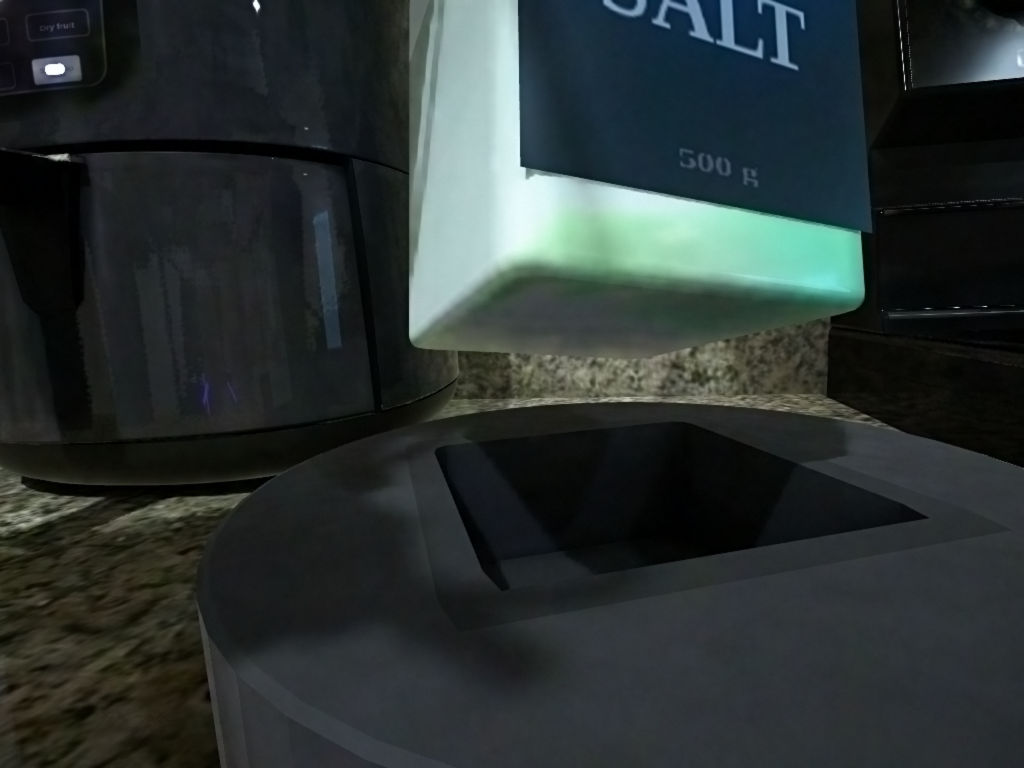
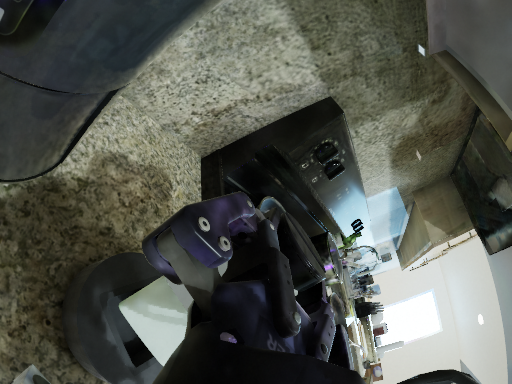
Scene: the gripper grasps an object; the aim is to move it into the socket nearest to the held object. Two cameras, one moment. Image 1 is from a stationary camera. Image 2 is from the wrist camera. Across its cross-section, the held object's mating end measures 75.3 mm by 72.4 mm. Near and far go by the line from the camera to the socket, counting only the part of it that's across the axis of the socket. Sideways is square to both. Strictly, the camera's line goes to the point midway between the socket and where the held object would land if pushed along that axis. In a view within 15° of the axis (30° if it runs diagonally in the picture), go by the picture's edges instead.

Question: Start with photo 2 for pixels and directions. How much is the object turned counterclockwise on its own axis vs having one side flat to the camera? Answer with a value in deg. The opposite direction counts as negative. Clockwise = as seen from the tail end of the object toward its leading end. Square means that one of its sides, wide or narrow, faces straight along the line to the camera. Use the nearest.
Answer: 12
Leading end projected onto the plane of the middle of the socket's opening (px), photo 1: [603, 469]
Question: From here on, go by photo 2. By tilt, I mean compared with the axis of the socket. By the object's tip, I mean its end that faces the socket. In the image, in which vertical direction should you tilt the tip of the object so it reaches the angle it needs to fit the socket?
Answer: Up
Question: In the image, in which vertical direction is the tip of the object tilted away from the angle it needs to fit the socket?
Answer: Down
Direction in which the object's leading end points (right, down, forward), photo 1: [0.01, 1.00, -0.09]
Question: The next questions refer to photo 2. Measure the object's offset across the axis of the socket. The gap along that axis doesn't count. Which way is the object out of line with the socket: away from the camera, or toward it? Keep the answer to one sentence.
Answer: It is out of line toward the camera.
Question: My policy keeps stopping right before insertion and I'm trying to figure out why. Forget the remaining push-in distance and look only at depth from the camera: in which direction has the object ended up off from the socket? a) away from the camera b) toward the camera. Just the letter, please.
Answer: b
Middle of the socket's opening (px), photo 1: [623, 473]
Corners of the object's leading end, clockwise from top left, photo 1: [406, 349], [512, 267], [876, 308], [639, 360]
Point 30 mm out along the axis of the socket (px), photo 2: [162, 323]
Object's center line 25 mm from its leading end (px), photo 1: [598, 222]
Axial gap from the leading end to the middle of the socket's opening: 31.5 mm
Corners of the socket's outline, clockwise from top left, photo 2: [105, 299], [157, 281], [179, 339], [135, 368]
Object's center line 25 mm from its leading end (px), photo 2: [174, 314]
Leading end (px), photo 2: [159, 320]
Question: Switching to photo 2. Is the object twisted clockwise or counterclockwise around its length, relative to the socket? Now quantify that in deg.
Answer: 8° counterclockwise
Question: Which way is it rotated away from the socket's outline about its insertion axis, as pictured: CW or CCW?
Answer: CCW
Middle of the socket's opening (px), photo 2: [145, 323]
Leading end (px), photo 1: [600, 332]
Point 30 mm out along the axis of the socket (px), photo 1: [621, 339]
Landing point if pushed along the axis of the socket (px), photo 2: [142, 320]
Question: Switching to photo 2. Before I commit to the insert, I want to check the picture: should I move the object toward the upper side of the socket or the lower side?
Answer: Move it toward the lower side in the picture.
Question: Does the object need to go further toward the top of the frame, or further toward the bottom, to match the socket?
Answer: Further toward the bottom
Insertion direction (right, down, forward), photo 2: [-0.86, 0.35, 0.36]
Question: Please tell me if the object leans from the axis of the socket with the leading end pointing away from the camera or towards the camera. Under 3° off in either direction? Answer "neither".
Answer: neither
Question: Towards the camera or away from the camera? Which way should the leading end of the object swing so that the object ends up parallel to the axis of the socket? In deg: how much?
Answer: 0°
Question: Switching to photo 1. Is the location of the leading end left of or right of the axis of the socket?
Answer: Left
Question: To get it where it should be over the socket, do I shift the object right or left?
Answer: right
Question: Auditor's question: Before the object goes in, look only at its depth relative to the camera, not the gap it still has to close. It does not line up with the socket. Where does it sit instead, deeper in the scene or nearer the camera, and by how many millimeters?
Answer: Deeper in the scene, 2.3 mm
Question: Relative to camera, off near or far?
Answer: Far
